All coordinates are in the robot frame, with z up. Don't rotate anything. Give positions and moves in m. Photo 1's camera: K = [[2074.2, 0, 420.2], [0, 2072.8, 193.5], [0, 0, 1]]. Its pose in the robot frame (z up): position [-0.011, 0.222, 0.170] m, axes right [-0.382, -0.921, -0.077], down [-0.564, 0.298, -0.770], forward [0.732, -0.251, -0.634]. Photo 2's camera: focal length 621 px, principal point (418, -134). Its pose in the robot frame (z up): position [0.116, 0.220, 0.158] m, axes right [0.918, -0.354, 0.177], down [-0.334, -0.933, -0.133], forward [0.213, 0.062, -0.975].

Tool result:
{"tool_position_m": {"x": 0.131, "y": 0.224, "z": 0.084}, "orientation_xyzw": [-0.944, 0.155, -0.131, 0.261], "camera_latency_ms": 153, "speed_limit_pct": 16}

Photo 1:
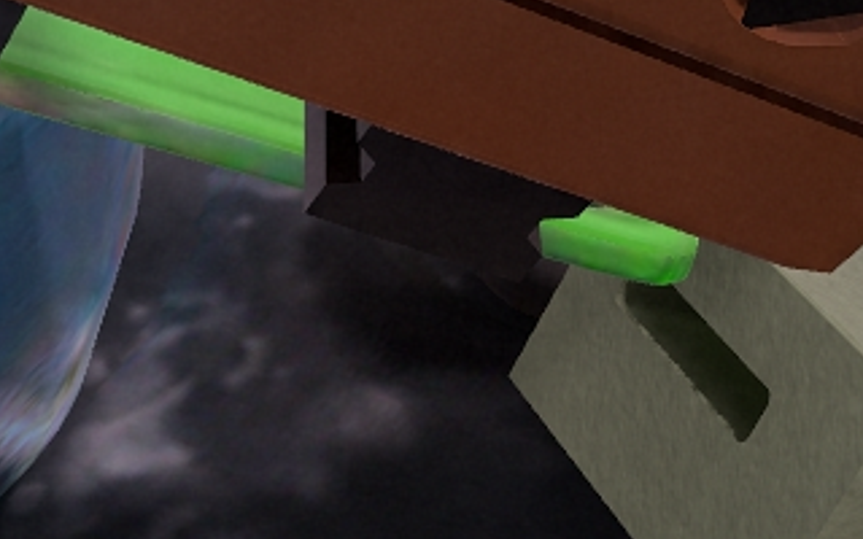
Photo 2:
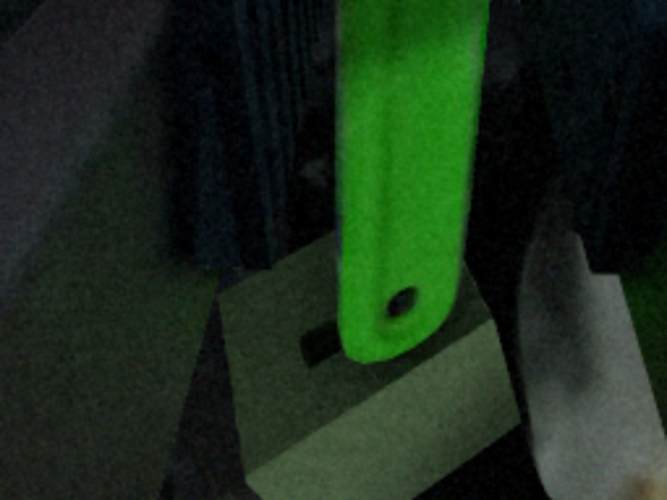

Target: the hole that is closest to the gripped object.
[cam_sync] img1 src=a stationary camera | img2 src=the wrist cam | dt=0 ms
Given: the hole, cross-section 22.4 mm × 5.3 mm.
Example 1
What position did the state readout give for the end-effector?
{"x": 0.131, "y": 0.224, "z": 0.084}
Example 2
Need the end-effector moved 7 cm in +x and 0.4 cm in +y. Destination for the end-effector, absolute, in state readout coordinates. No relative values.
{"x": 0.201, "y": 0.228, "z": 0.084}
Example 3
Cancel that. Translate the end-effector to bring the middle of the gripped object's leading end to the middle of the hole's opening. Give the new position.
{"x": 0.127, "y": 0.226, "z": 0.076}
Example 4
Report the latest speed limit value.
16%
